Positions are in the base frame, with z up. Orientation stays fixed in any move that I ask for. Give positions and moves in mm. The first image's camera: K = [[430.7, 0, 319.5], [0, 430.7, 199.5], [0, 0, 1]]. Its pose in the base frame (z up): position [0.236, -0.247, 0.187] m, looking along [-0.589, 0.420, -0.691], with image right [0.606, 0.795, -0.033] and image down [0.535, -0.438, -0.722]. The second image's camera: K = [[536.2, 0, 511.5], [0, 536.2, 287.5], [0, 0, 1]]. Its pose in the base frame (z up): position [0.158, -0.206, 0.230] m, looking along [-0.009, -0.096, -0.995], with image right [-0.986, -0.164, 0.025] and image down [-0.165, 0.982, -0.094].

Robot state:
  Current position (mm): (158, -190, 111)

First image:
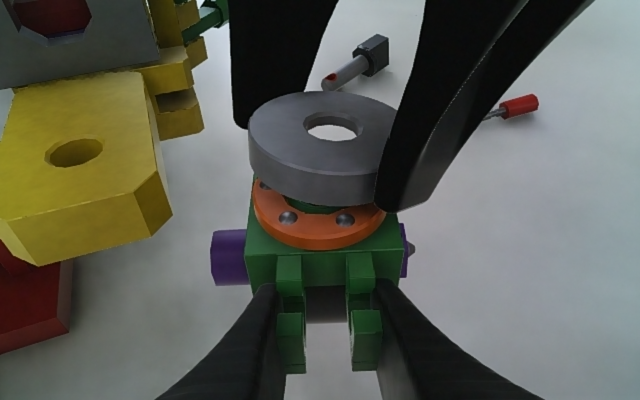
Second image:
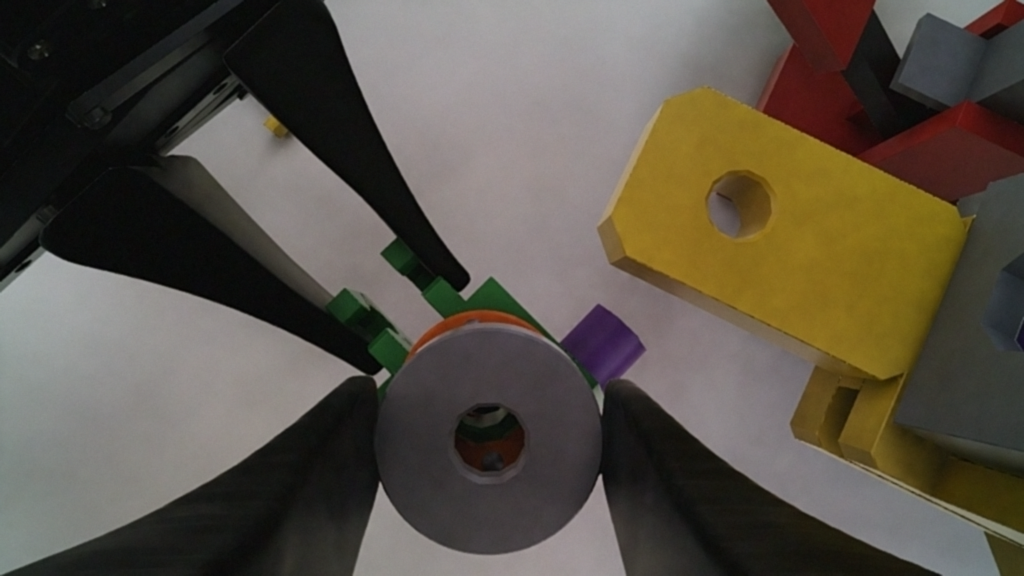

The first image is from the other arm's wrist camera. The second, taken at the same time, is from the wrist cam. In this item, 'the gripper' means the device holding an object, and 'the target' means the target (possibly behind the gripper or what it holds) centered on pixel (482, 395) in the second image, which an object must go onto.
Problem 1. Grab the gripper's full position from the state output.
(158, -190, 111)
